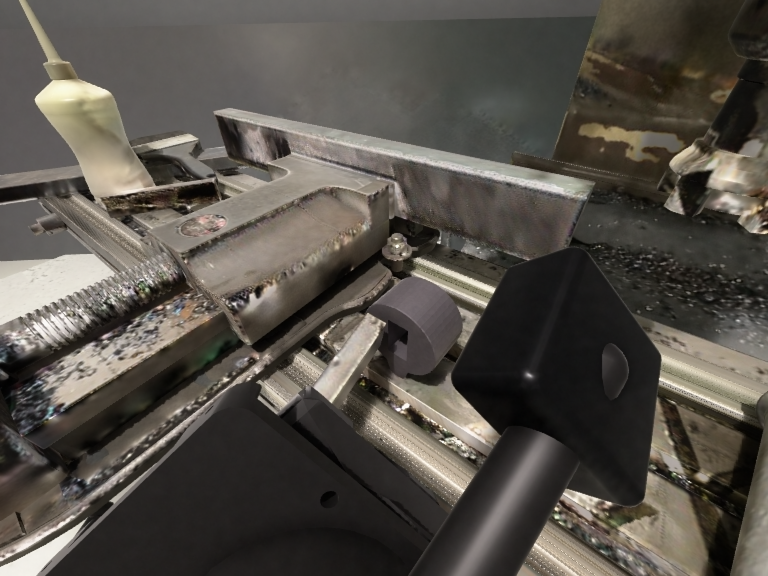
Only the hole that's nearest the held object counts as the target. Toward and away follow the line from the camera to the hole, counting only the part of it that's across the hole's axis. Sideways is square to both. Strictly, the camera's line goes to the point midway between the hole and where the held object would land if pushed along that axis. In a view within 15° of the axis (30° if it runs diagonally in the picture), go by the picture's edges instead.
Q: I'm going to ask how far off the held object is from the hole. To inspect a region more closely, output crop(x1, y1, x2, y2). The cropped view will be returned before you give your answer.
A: crop(300, 250, 450, 400)
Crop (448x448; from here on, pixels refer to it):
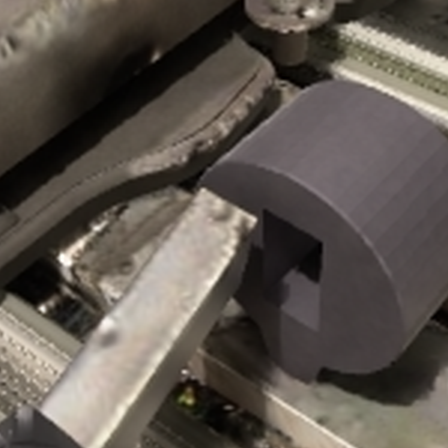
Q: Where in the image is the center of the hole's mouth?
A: [291, 272]
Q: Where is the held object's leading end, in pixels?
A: [222, 237]
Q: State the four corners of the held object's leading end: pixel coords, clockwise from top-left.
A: [202, 186], [259, 218], [240, 284], [189, 254]
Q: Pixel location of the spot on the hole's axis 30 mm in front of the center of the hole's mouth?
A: [207, 358]
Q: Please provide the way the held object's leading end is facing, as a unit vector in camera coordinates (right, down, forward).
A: [0.49, -0.64, 0.59]
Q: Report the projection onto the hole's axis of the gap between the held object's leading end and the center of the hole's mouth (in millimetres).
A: 6.7 mm
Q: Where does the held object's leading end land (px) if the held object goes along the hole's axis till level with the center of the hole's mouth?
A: [240, 220]
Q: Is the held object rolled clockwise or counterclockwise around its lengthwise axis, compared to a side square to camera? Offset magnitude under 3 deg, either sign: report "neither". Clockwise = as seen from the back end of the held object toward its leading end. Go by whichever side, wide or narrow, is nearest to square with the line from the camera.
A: counterclockwise
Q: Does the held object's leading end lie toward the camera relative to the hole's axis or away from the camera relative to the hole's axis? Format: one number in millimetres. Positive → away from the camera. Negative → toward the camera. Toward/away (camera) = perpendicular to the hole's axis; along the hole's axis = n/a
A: 0.6
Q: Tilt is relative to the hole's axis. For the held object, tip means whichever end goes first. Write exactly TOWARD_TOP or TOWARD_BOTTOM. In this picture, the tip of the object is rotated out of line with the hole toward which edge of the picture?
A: TOWARD_TOP
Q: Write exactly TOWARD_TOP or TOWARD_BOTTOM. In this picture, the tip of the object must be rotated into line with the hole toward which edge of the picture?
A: TOWARD_BOTTOM
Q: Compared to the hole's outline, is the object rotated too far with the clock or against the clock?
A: with
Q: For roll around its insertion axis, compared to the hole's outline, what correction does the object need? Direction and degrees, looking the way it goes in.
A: Counterclockwise 14°
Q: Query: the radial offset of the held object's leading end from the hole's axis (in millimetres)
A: 16.7 mm
